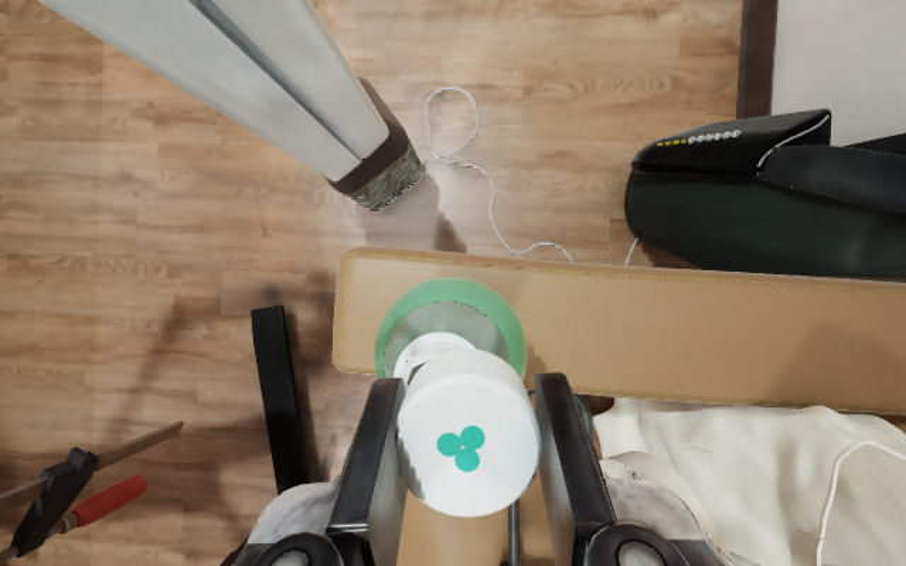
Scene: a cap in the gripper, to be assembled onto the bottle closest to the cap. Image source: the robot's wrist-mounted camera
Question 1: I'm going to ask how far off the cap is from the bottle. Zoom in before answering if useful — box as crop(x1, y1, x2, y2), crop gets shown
crop(340, 250, 640, 550)
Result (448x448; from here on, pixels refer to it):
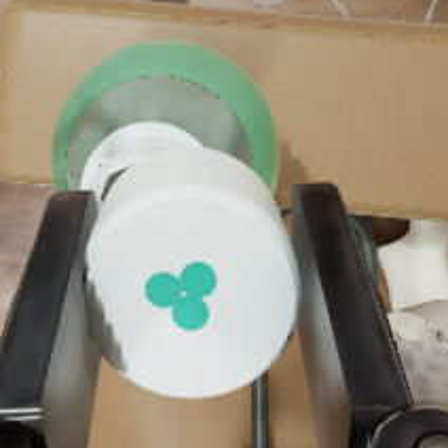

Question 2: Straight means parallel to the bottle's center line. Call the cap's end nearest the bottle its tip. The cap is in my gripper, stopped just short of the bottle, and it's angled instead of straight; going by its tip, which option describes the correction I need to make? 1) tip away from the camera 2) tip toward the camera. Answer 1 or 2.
1

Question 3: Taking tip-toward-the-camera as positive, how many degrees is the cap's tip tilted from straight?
5 degrees

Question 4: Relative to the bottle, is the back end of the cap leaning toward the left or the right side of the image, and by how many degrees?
Toward the right side, 2 degrees

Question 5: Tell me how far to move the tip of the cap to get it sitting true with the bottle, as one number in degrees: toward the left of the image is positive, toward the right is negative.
-2°

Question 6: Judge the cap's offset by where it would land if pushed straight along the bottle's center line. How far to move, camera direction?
5 mm away from the camera.

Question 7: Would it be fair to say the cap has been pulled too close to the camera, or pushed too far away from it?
pulled

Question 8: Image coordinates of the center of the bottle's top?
(140, 216)

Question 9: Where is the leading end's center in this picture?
(189, 237)

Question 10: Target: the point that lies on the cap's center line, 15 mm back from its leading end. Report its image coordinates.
(189, 283)

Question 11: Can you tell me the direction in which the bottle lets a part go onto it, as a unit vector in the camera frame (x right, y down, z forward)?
[0.05, -0.02, 1.00]

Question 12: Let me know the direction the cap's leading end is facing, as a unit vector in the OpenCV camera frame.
[0.03, -0.12, 0.99]

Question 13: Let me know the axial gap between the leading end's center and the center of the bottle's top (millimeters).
21 mm

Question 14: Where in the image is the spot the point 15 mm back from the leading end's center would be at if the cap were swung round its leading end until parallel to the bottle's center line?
(187, 273)

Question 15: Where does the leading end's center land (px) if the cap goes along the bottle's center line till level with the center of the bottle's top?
(191, 201)

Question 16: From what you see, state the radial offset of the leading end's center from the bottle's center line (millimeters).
11 mm
